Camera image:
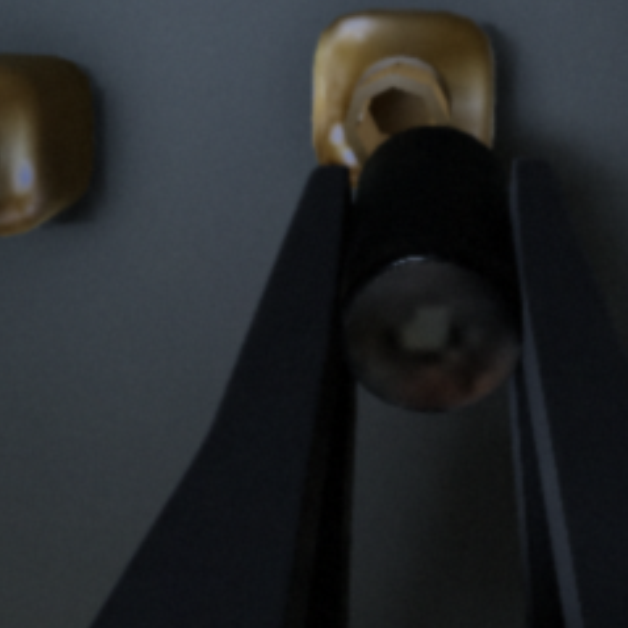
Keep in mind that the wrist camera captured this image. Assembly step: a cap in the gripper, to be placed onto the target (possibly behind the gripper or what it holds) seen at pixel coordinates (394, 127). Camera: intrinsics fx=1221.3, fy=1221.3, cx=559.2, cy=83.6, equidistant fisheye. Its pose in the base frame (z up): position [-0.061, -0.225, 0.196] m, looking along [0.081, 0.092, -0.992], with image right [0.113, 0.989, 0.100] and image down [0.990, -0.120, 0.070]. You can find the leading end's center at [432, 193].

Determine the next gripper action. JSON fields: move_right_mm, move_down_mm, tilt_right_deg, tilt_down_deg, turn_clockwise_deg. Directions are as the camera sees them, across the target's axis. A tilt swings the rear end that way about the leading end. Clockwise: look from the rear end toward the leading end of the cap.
{"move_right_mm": -4.2, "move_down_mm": -5.8, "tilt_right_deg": 0, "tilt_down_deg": -14, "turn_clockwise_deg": 0}
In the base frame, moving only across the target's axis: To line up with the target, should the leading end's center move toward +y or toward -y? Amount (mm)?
-y, 3.5 mm
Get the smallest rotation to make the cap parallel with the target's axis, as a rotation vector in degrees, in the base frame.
[-2, -14, 0]
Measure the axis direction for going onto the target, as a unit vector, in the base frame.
[0.00, 0.00, -1.00]
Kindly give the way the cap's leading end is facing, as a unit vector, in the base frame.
[-0.24, 0.03, -0.97]
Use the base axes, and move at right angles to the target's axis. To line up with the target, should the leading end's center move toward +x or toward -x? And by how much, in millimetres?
-x, 6.2 mm
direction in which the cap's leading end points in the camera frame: [-0.09, -0.31, 0.95]
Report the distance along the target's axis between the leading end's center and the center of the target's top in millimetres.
Hard to tell when looking along the axis: roughly 8 to 22 mm. A side view would settle it.
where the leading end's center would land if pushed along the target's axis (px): [433, 178]
